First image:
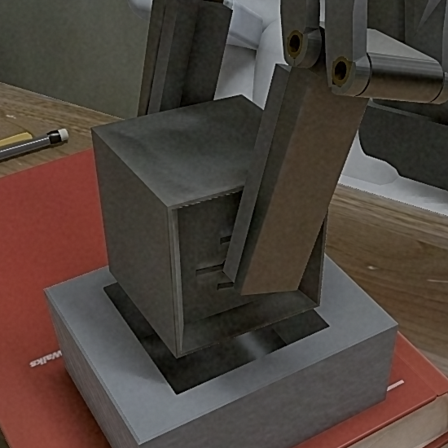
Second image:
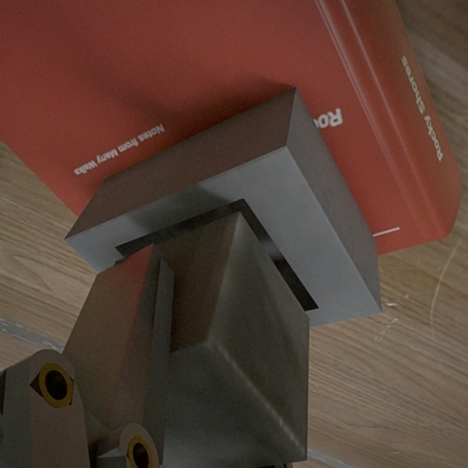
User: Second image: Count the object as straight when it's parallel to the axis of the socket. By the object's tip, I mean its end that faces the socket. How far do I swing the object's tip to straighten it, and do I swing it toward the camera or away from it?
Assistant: 6°, toward the camera
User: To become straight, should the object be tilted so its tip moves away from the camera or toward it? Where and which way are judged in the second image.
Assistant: It should be tilted so its tip moves toward the camera.
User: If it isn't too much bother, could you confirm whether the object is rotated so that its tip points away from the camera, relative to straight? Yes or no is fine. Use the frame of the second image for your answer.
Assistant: Yes
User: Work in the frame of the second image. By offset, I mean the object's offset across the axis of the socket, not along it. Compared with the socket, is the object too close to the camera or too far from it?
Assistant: Too close
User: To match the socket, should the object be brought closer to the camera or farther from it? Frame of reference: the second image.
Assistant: Farther
